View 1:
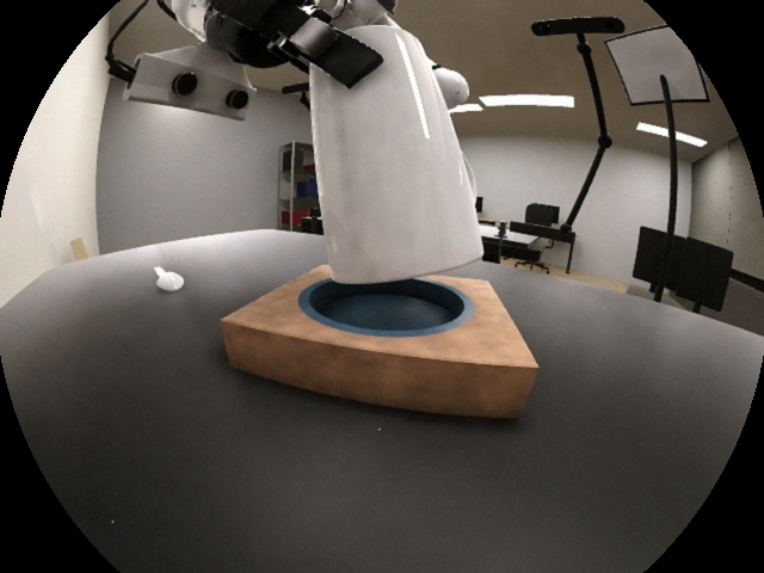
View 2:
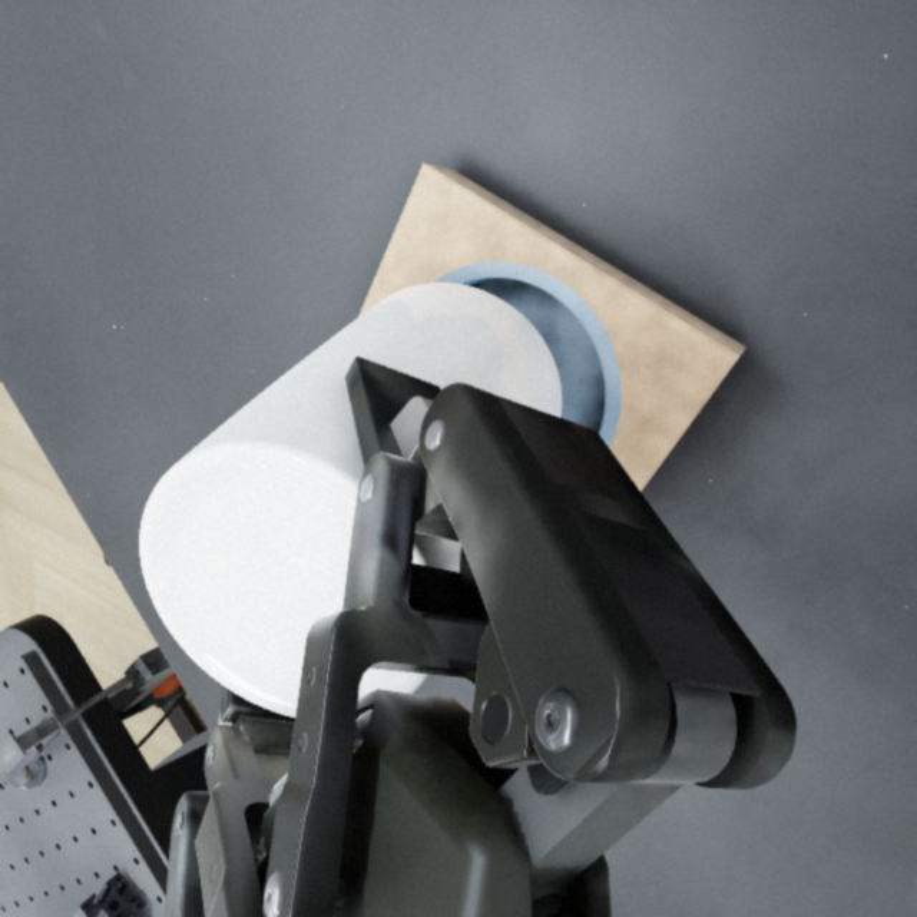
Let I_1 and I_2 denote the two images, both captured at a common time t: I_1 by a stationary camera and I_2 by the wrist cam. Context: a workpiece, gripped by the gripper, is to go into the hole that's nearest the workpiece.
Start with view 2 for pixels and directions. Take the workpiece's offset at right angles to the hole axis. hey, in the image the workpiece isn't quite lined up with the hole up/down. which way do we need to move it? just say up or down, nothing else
down
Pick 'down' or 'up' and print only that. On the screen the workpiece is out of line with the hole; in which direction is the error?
up
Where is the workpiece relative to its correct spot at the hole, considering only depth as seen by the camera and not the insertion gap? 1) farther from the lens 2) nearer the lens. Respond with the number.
1
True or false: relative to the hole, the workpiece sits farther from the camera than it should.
True
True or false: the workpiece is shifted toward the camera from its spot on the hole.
False
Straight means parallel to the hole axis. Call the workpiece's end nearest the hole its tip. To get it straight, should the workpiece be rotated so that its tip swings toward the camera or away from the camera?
Toward the camera
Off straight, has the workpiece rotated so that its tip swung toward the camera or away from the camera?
Away from the camera
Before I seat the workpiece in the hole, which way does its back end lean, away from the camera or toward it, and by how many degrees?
Toward the camera, by 6.9 degrees.
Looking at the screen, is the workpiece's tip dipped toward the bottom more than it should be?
No
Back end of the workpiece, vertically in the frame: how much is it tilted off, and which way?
12.1°, down
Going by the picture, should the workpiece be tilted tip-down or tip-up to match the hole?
tip-down
